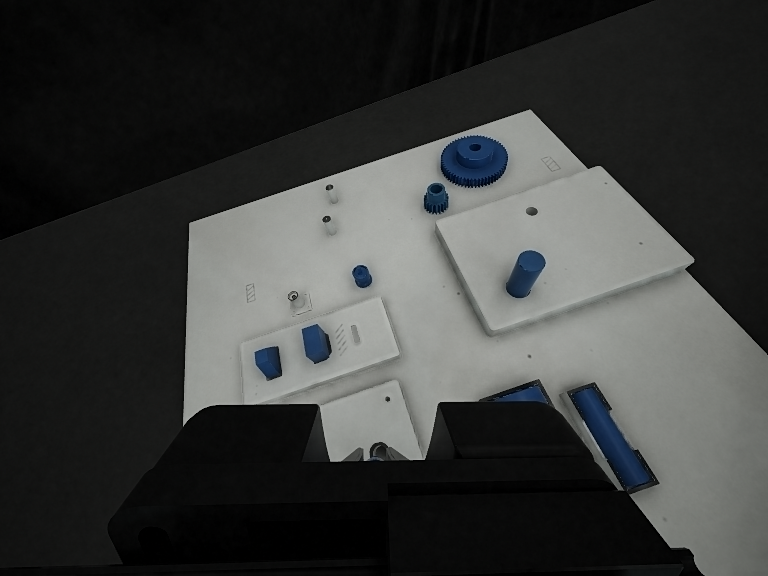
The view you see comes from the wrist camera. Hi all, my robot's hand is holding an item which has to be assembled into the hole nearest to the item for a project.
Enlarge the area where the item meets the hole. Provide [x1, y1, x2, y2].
[340, 430, 440, 530]
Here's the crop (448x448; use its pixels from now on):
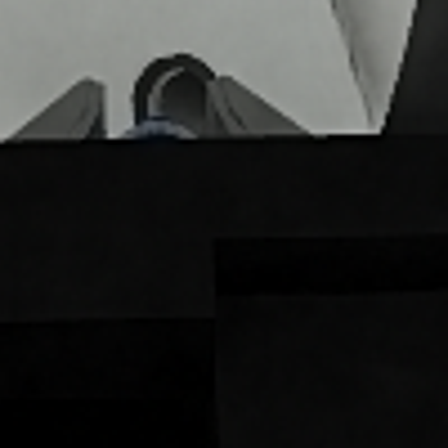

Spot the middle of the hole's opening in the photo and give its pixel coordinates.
(178, 105)

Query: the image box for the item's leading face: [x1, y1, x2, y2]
[120, 115, 189, 193]

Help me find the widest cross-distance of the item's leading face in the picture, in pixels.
77 px

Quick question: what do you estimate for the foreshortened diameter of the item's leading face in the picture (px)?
68 px

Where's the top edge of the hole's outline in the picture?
(178, 68)

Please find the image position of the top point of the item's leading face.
(155, 115)

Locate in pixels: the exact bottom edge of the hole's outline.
(178, 142)

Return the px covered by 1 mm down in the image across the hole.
8.3

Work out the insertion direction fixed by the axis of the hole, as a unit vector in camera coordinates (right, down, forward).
[0.14, 0.47, 0.87]

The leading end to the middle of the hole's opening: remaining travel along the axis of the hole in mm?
Can't tell exactly when looking along the axis: roughly 13 to 36 mm. A look from the side would settle it.

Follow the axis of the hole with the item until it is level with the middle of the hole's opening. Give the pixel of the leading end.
(188, 146)

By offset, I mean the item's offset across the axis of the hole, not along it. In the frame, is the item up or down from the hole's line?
It's down from the line in the frame.

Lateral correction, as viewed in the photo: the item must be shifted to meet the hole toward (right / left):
Left

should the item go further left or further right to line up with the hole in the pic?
further left
